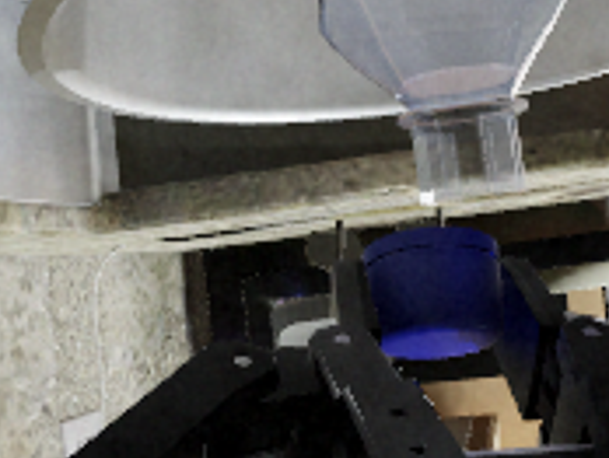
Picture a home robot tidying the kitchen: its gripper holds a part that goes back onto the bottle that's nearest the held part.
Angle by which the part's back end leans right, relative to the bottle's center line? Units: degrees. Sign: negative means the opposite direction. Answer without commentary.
-1
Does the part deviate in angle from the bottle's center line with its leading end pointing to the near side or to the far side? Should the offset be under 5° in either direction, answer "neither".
far side
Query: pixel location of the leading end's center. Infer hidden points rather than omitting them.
[429, 253]
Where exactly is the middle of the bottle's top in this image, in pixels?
[474, 198]
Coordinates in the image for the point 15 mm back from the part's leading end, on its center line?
[434, 315]
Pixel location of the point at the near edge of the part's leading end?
[424, 227]
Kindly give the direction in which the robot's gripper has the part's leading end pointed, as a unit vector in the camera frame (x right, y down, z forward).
[0.01, -0.91, 0.42]
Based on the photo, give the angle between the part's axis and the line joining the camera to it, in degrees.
69
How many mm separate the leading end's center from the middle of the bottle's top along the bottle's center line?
11.6 mm
